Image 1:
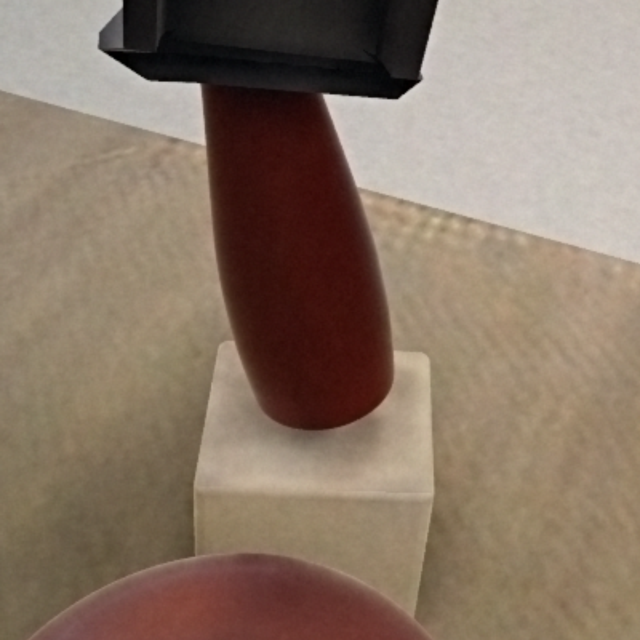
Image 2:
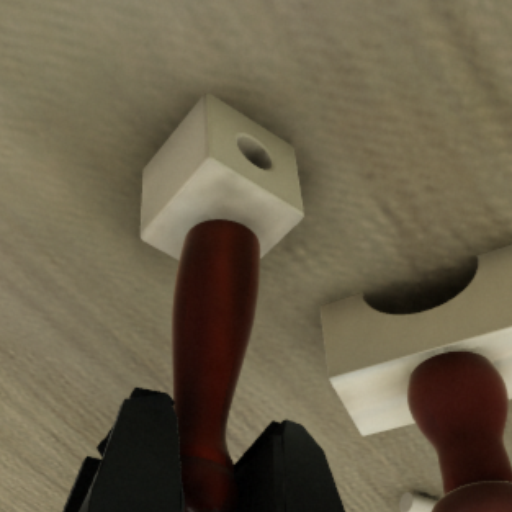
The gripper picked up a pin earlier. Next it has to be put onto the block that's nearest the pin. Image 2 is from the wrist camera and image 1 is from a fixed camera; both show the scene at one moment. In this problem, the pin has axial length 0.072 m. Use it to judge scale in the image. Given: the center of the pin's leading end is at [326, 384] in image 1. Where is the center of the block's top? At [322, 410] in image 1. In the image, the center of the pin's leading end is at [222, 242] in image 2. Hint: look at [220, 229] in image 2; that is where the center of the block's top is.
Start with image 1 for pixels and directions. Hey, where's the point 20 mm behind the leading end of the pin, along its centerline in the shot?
[299, 263]

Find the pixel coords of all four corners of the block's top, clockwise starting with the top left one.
[218, 335], [430, 348], [436, 492], [192, 484]

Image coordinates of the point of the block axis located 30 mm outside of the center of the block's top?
[335, 222]

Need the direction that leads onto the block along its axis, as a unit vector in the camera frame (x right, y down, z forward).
[-0.20, 0.78, 0.59]

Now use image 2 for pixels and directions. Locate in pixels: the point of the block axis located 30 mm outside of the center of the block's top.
[220, 317]

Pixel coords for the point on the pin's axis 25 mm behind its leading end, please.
[211, 329]

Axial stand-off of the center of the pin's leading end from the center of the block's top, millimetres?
4.9 mm

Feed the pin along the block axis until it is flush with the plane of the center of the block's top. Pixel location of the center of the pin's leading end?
[222, 229]

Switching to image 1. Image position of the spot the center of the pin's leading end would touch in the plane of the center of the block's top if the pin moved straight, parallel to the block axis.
[324, 412]

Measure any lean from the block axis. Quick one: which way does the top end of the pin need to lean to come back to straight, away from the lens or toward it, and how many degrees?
Away from the lens, 2°

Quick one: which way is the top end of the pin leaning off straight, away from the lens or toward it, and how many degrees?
Toward the lens, 2°

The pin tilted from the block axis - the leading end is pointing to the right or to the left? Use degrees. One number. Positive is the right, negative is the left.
12

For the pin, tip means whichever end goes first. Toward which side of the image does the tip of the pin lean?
Right

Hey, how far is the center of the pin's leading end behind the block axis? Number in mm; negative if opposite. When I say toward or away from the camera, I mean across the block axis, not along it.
-0.4
